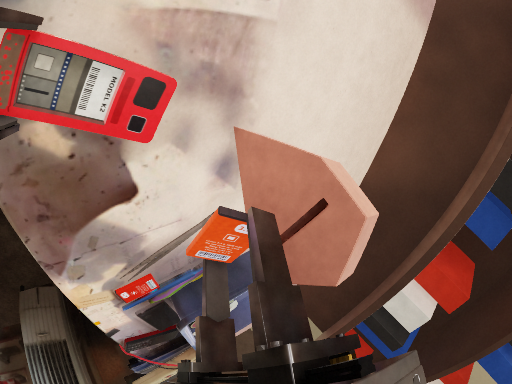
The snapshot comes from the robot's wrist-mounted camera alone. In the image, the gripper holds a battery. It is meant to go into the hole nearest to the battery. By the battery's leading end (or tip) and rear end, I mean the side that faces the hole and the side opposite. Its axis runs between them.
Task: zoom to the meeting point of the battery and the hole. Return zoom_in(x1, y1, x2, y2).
zoom_in(120, 130, 350, 360)
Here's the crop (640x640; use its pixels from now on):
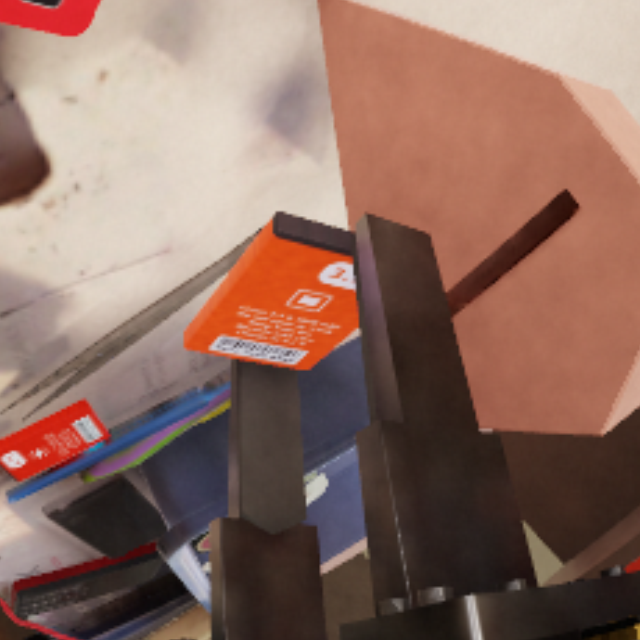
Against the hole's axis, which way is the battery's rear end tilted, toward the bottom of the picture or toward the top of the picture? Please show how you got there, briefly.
Leading end at (359, 317)
30 mm back along its center line: (240, 292)
If it were straight, that would be at (256, 337)
The difference has a component of 48.3 px toward the top of the picture
At about 4.82 px/mm, that's 48.3 / 4.82 = 10.0 mm
Its rear end leans asin(10.0 / 30) = 19° that way, so its leading end points toward the bottom of the picture
Answer: up
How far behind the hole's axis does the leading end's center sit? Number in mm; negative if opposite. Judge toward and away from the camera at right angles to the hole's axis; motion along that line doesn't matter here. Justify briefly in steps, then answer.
Leading end at (359, 317), hole at (495, 266)
Gap along the axis ≈ 24.9 mm
Pushed straight in, it lands at (425, 303)
Its miss has a component of 75.7 px away from the viewer
Scale that way ≈ 3.23 px/mm
Offset = 75.7 / 3.23 = 23.4 mm
Answer: 23.4
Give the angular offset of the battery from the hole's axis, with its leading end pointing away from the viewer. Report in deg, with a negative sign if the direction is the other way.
-12
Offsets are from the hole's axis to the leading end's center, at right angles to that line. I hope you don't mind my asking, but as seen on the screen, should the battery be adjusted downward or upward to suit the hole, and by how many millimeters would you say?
Upward, 5.5 mm
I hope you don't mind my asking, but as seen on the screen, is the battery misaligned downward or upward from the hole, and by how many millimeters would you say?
Downward, 5.5 mm
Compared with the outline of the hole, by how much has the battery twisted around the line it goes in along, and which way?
Clockwise, 3°.
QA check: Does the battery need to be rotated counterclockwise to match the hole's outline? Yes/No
Yes
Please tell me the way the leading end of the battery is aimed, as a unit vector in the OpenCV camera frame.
[0.83, 0.28, 0.49]
